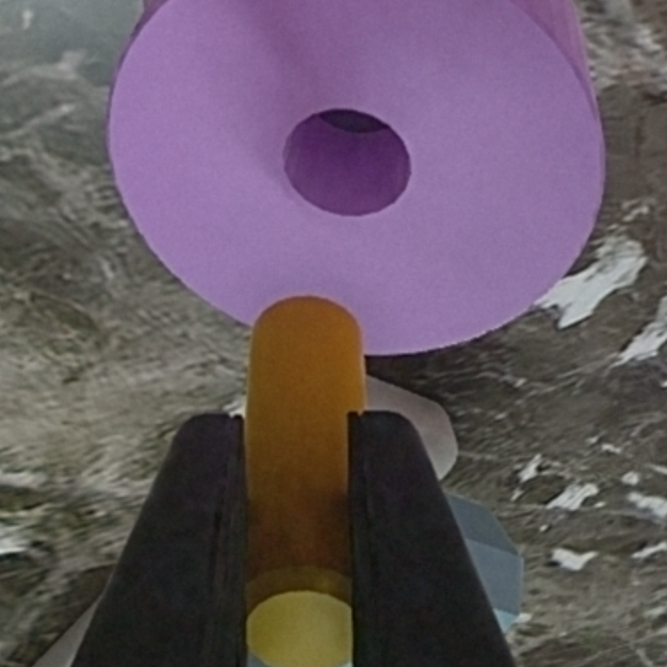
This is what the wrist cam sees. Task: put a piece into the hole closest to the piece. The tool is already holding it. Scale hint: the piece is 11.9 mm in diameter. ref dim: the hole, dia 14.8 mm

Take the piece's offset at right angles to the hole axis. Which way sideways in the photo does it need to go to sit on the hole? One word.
right

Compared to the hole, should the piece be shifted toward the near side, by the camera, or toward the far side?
Toward the near side, 12 mm.

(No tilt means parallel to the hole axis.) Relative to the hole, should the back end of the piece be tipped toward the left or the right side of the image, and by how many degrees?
Toward the left side, 7 degrees

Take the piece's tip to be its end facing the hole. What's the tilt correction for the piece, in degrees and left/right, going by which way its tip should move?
7° right

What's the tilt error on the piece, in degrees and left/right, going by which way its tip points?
7° left

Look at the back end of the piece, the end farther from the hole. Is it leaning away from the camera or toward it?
Toward it

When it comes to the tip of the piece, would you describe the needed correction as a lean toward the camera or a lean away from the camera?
Toward
